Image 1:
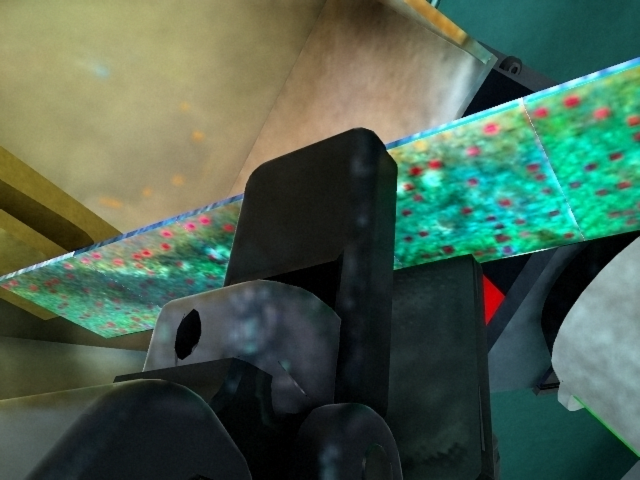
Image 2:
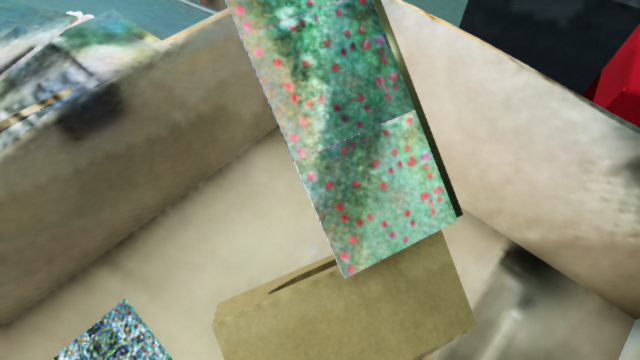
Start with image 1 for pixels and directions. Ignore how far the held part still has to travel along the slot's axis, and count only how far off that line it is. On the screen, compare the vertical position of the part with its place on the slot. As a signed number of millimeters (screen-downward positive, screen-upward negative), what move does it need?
-24 mm
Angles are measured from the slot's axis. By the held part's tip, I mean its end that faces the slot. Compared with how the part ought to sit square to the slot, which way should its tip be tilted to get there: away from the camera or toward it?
Toward it
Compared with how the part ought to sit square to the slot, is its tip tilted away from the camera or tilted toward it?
Away from the camera
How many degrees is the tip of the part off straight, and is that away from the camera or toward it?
6°, away from the camera
